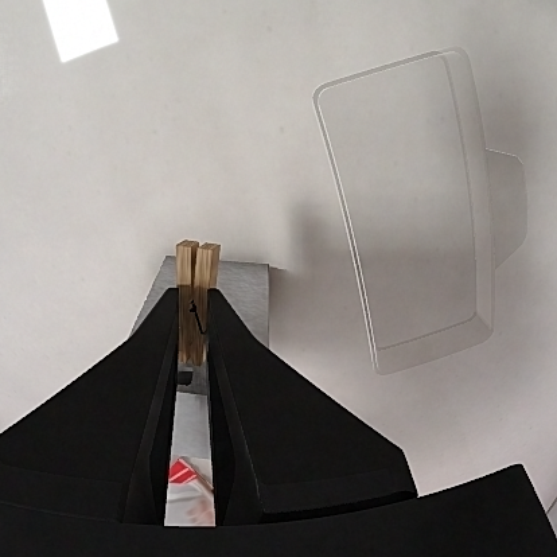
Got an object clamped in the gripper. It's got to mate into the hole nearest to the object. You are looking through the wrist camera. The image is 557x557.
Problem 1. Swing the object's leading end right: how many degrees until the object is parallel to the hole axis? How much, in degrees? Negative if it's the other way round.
1

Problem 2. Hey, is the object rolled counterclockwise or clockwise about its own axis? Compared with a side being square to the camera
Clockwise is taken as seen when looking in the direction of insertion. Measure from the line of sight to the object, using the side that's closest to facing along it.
clockwise

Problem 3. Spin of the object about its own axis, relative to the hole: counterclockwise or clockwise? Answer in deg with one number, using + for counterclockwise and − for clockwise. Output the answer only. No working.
-14

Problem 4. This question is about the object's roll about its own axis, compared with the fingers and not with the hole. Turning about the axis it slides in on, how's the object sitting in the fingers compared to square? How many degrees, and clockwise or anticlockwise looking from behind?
22 degrees clockwise

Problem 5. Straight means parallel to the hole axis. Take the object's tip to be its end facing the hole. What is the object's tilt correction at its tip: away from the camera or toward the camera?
The tip needs 12° away from the camera.

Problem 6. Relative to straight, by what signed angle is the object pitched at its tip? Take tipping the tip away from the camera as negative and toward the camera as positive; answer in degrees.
+12°

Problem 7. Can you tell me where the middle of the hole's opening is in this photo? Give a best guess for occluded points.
[176, 374]

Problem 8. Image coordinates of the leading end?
[193, 359]

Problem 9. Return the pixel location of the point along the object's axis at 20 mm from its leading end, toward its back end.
[196, 300]

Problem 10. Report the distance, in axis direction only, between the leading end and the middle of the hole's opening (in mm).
7

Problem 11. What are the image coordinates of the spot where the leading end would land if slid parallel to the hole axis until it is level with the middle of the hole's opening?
[193, 374]

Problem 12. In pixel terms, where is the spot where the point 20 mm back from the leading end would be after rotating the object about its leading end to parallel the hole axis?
[194, 307]
